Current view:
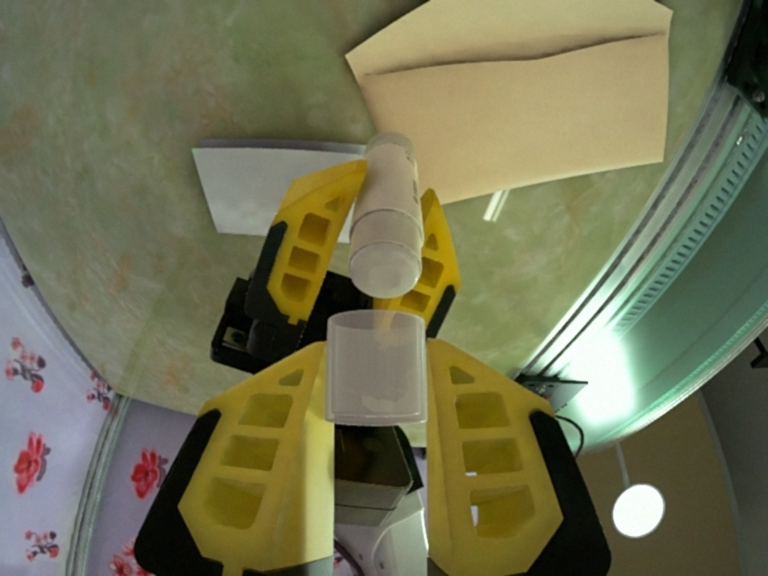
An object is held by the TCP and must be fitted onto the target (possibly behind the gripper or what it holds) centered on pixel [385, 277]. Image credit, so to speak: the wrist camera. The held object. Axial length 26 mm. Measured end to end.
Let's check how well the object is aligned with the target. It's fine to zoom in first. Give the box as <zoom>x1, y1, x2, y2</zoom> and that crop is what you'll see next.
<zoom>260, 160, 510, 410</zoom>
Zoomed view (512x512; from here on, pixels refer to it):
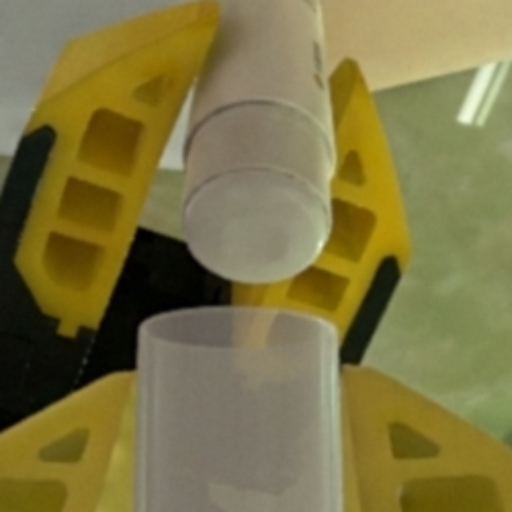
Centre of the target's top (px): (256, 241)
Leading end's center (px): (238, 330)
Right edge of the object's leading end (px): (336, 330)
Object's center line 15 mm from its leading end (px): (237, 446)
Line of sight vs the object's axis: 77°
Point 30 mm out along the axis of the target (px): (252, 421)
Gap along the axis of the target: 0.0162 m
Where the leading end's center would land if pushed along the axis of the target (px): (241, 242)
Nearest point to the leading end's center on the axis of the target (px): (254, 329)
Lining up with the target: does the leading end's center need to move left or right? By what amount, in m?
0.0021 m right
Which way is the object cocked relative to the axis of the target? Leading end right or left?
Left
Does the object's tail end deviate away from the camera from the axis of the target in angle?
Yes
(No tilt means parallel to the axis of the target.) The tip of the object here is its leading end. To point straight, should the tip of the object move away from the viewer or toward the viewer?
away
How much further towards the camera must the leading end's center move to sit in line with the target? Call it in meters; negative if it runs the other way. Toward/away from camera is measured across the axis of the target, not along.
0.0002
